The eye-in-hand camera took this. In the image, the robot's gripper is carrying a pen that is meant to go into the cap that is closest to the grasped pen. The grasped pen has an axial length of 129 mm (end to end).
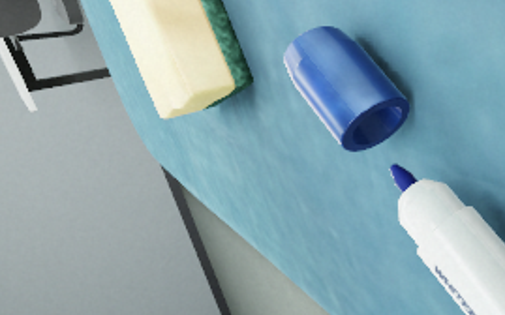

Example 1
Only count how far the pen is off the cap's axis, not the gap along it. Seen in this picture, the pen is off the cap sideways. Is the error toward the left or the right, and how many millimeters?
Toward the left, 3.1 mm
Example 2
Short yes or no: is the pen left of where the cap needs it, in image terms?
Yes
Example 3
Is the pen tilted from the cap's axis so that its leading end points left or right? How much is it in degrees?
Left, 1°
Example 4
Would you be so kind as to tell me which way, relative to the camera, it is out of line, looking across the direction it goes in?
Toward the camera
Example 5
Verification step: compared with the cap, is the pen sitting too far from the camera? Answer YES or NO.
NO
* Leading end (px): (393, 166)
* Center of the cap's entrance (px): (377, 125)
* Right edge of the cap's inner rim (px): (400, 109)
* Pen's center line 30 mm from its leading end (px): (473, 262)
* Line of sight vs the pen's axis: 68°
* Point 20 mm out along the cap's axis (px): (425, 184)
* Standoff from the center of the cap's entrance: 12.1 mm
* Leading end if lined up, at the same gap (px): (406, 160)
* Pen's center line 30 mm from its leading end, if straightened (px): (471, 264)
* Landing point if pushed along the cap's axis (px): (364, 130)
